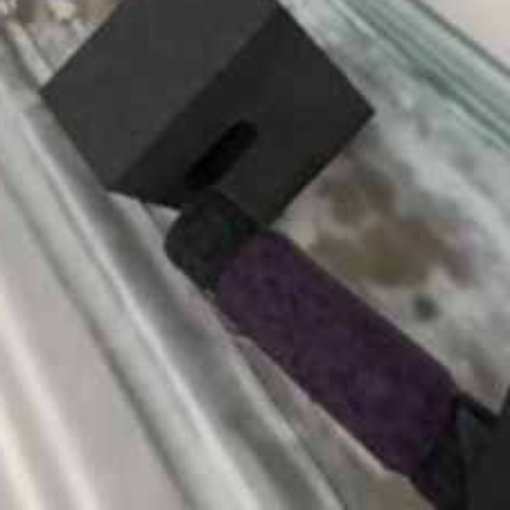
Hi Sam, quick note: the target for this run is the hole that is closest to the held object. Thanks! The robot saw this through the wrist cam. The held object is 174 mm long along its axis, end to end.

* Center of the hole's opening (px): [221, 157]
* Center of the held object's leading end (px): [183, 212]
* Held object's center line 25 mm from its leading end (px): [275, 293]
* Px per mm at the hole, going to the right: 4.5
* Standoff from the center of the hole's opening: 5 mm
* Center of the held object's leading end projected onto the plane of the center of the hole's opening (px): [171, 196]
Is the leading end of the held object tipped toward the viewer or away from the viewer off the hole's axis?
Toward
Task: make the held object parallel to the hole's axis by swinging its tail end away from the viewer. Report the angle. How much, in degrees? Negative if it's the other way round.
-8
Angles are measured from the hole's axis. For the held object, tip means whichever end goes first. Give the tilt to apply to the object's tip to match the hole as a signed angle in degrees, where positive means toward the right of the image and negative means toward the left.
+10°
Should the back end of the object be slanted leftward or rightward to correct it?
It should be slanted leftward.
